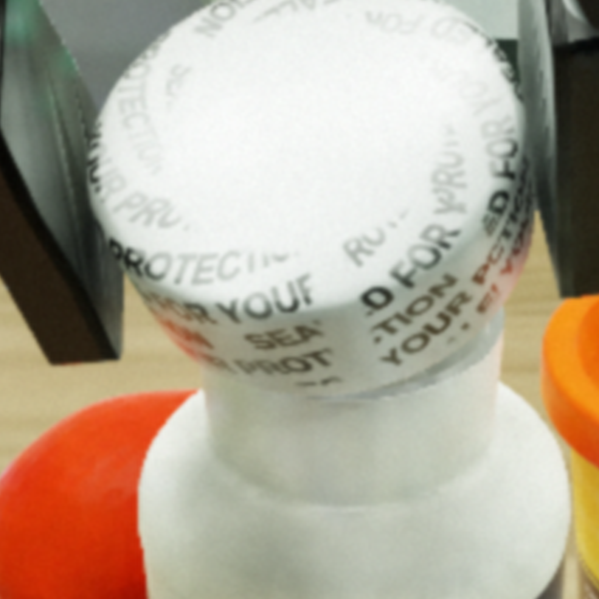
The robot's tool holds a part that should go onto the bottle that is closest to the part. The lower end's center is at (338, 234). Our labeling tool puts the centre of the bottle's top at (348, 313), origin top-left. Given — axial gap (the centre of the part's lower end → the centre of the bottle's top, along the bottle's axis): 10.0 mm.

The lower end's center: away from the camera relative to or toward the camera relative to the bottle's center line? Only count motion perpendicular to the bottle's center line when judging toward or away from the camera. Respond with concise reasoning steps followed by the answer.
Lower end at (338, 234), bottle at (348, 313)
Gap along the axis ≈ 10.0 mm
Pushed straight on, it lands at (340, 322)
Its miss has a component of 9.2 px toward the camera
Scale that way ≈ 5.11 px/mm
Offset = 9.2 / 5.11 = 1.8 mm
So: Toward

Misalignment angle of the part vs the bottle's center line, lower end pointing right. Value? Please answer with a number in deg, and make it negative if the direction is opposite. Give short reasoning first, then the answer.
Lower end at (338, 234)
10 mm back along its center line: (319, 171)
If it were straight, that would be at (336, 141)
The difference has a component of 16.8 px left
At about 10.65 px/mm, that's 16.8 / 10.65 = 1.6 mm
Its tail end leans asin(1.6 / 10) = 9° that way, so its lower end points right
So: 9

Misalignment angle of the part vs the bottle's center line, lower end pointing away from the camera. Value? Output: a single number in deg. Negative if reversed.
25

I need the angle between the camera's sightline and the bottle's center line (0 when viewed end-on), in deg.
59

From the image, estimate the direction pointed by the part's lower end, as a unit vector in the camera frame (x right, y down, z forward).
[0.18, 0.60, 0.78]
